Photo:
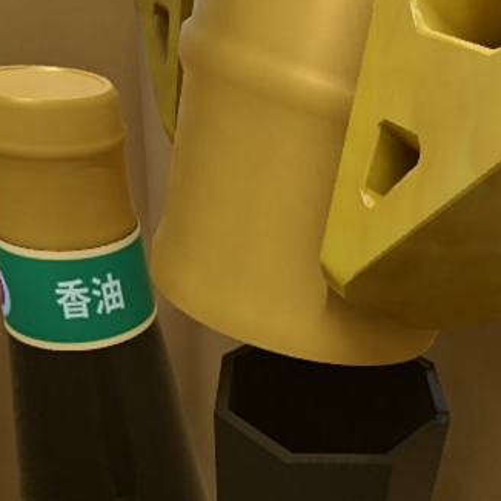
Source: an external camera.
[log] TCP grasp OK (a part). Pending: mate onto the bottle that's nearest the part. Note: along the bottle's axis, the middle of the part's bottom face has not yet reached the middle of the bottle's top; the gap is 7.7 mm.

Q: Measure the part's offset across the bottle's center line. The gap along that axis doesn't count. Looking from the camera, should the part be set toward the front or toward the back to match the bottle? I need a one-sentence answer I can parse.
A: It should be set toward the front.
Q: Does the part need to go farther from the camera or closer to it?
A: Closer to the camera, by 7.3 mm.
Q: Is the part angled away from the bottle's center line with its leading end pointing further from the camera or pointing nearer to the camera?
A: nearer
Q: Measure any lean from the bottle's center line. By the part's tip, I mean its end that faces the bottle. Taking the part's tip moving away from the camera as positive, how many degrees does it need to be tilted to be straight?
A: 8°
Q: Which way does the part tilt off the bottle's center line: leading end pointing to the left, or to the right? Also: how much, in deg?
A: left, 10 degrees
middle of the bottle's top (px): (335, 385)
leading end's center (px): (300, 294)
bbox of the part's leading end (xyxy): [149, 238, 434, 365]
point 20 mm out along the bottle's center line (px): (349, 225)
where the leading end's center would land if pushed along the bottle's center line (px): (298, 347)
